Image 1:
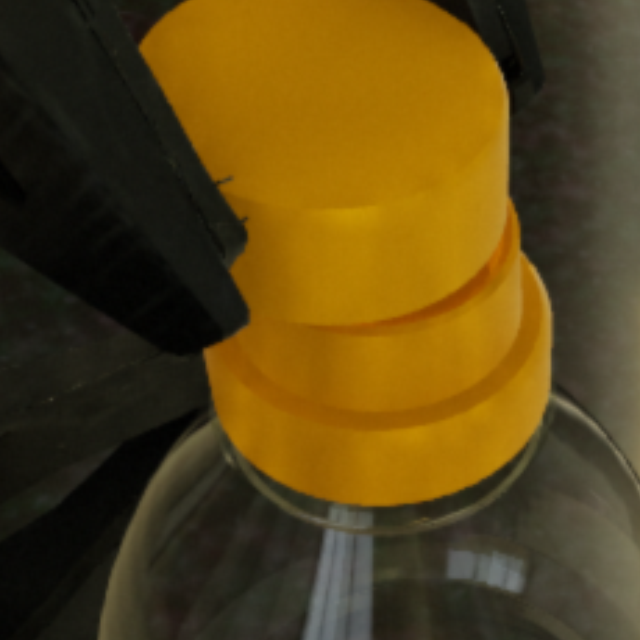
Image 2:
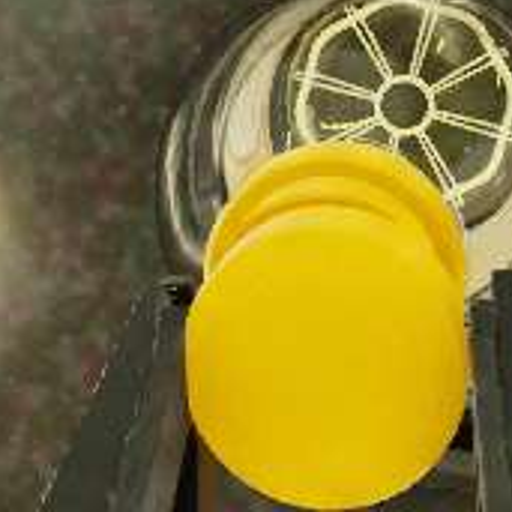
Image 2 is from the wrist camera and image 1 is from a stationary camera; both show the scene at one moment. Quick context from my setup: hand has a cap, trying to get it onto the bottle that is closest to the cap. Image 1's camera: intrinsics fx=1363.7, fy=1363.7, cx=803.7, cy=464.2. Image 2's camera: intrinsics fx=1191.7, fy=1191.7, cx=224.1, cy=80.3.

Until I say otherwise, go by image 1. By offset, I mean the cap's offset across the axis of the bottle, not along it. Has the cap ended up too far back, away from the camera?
Yes
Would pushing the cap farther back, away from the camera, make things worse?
Yes
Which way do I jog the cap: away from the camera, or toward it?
toward
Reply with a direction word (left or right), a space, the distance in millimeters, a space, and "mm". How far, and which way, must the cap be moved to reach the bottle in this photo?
right 3 mm
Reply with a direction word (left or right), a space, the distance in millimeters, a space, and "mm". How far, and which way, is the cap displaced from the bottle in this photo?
left 3 mm
